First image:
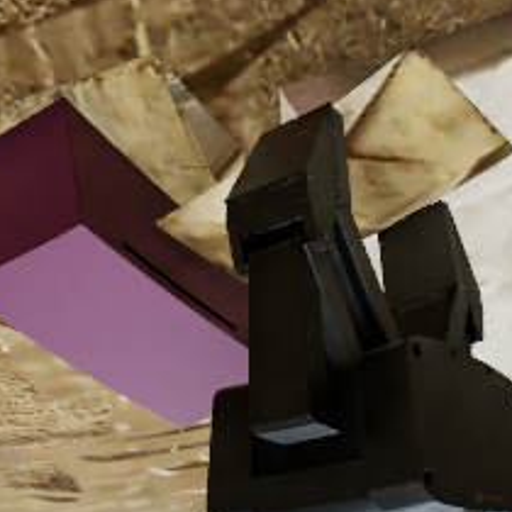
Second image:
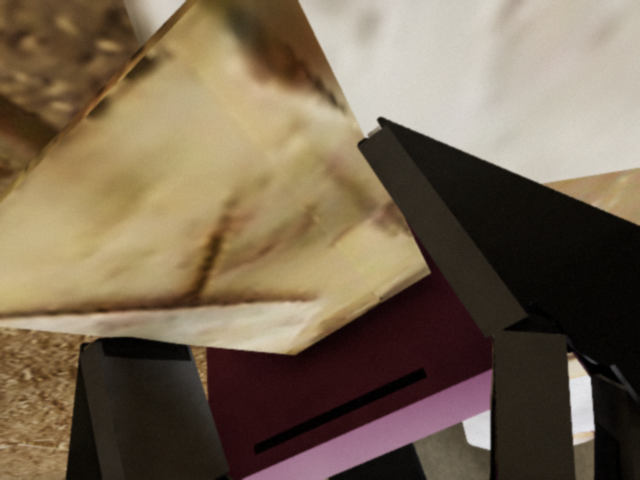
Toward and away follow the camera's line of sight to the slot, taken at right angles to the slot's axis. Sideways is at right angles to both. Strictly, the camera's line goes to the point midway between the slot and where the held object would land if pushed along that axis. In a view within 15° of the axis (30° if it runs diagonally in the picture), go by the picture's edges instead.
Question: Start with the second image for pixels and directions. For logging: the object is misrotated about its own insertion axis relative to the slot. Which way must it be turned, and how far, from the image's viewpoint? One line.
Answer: clockwise 2 degrees
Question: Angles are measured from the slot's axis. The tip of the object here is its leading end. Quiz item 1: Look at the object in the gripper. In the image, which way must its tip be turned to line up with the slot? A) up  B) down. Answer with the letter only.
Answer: B
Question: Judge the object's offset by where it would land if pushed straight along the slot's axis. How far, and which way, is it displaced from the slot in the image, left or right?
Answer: 12.4 mm right
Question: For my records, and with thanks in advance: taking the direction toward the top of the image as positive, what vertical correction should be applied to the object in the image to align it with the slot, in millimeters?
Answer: -32.4 mm
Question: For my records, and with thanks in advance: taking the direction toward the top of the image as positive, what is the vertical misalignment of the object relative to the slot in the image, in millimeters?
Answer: +32.4 mm
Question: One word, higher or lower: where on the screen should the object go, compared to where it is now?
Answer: lower
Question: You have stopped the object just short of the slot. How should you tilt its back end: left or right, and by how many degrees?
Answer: Right, 2°
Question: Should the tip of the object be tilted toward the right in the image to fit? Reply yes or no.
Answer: no
